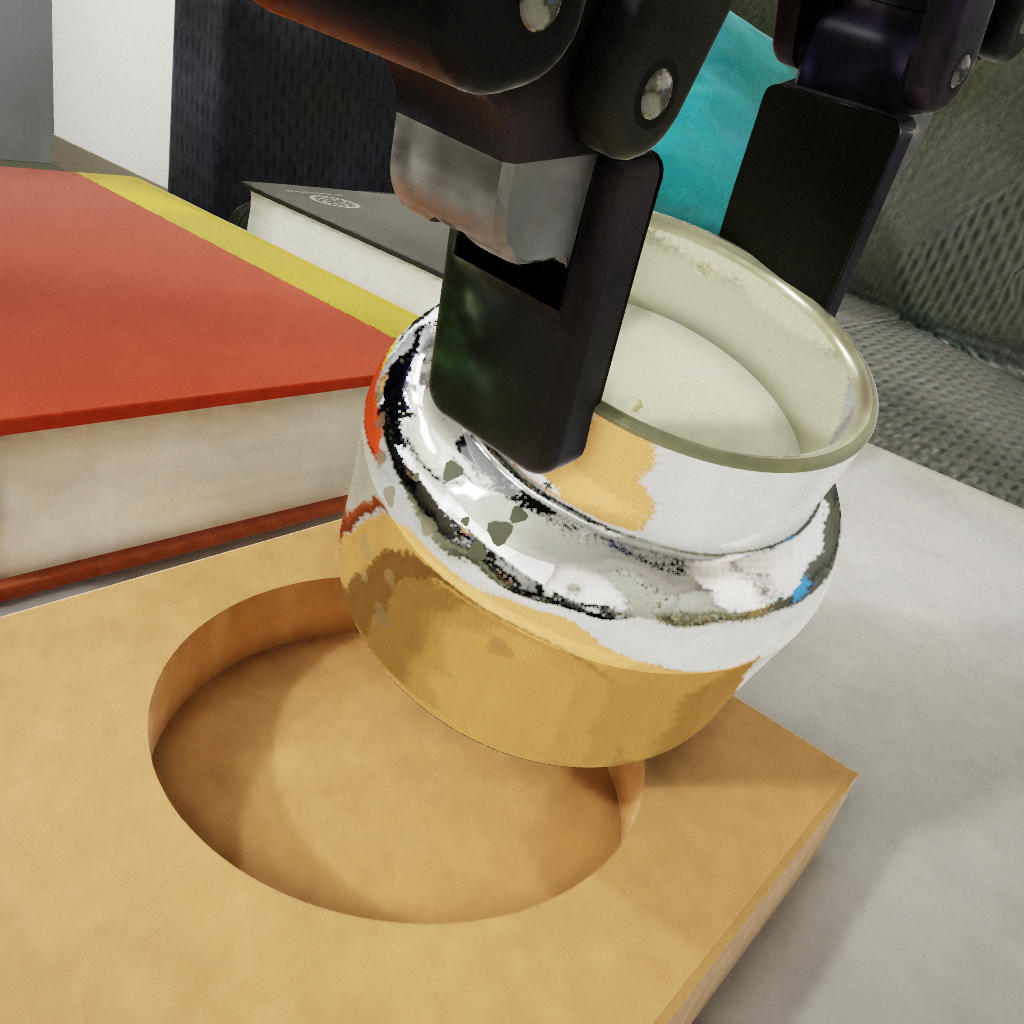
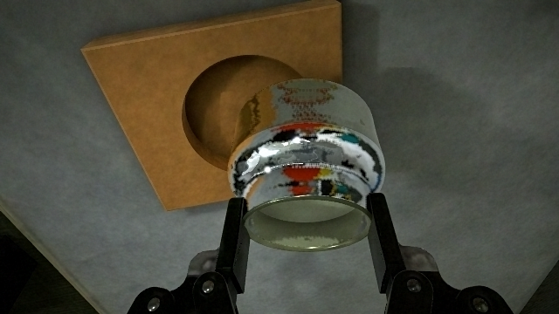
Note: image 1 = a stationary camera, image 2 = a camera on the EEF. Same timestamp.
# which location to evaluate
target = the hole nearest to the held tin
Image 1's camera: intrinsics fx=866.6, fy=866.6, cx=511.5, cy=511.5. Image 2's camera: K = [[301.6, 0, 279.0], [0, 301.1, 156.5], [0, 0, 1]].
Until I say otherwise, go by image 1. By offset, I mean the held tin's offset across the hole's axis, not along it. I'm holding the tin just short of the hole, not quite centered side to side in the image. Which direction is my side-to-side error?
Rightward.
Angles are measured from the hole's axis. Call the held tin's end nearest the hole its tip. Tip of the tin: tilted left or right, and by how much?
Left by 7°
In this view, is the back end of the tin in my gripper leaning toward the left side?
No
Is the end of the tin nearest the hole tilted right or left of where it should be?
left
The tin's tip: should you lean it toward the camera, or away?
toward
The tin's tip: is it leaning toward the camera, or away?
away
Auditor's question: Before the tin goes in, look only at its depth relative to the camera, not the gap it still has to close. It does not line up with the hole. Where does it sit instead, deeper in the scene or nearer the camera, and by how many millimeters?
Deeper in the scene, 24.0 mm
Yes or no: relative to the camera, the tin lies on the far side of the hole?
Yes
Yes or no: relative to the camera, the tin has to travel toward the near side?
Yes
